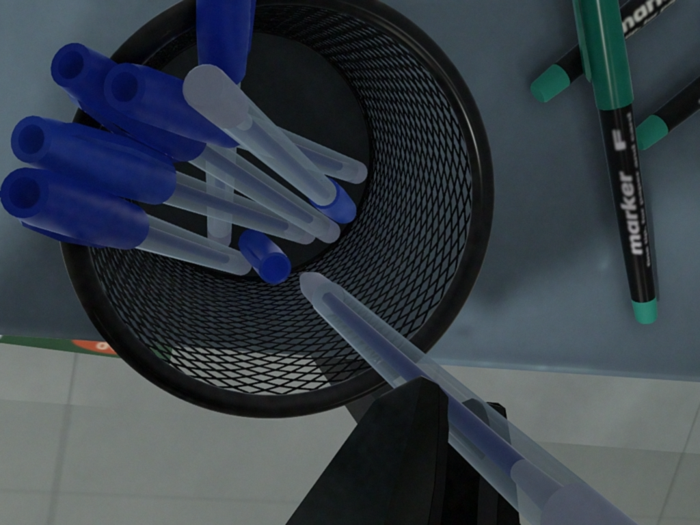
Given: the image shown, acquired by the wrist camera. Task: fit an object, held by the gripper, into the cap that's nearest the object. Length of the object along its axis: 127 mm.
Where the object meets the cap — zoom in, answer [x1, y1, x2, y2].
[240, 190, 350, 300]
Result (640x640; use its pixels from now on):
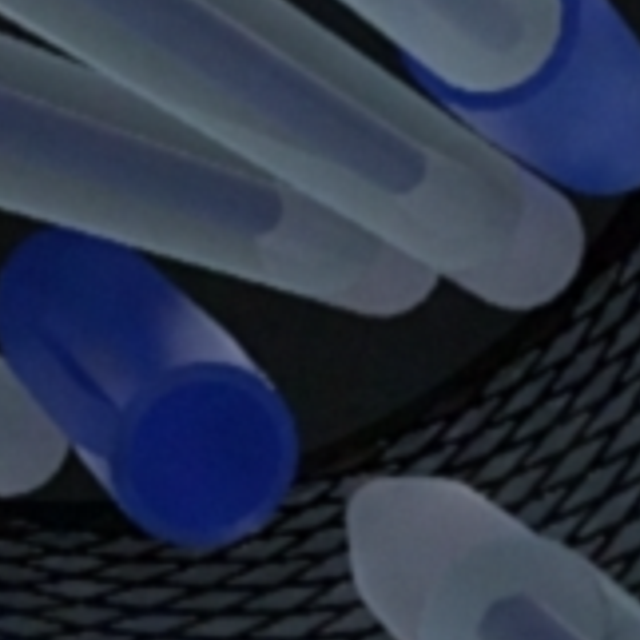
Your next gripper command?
Shift the object 5 mm down in the image. Then push it straight in.
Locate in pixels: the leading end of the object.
(347, 483)
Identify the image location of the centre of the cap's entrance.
(204, 455)
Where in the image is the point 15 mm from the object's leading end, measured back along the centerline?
(442, 568)
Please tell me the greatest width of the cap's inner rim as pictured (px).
155
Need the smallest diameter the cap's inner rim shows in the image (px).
147
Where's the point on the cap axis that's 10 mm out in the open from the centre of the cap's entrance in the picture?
(247, 507)
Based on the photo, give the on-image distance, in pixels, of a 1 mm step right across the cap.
20.3
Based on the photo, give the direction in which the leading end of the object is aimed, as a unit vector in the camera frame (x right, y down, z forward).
[-0.31, -0.21, 0.93]
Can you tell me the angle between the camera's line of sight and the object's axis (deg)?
20
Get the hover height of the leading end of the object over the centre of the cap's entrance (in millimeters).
26
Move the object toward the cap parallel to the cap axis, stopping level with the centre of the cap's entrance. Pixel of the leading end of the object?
(223, 348)
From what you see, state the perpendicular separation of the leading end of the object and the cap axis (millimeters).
5
